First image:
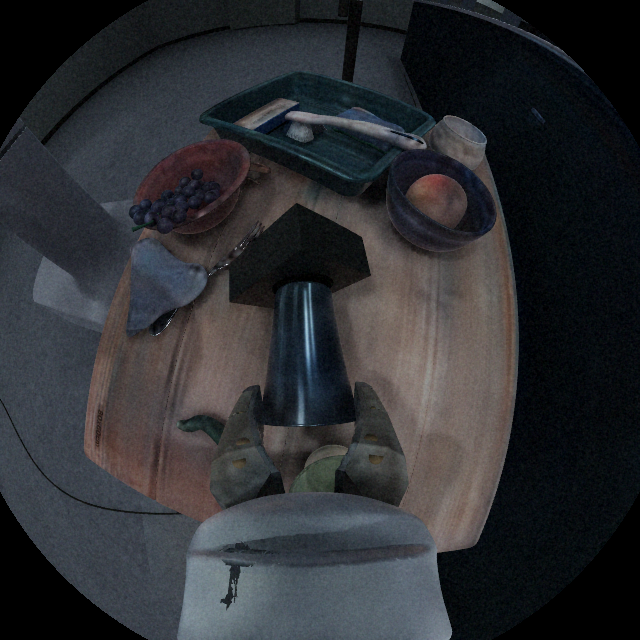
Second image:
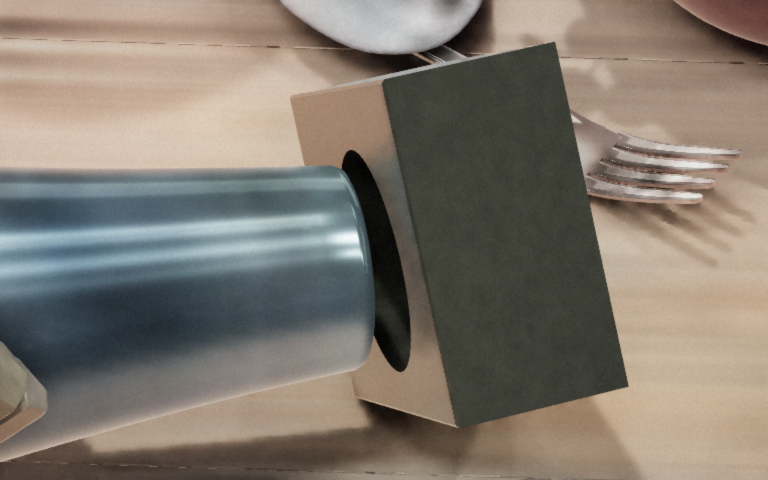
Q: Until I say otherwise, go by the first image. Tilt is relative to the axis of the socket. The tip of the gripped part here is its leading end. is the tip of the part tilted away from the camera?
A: yes
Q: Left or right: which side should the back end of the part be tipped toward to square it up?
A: Right
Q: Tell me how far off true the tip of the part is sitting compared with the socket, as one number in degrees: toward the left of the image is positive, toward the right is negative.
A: -5°
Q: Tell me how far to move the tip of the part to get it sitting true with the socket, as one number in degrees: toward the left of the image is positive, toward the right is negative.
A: 5°
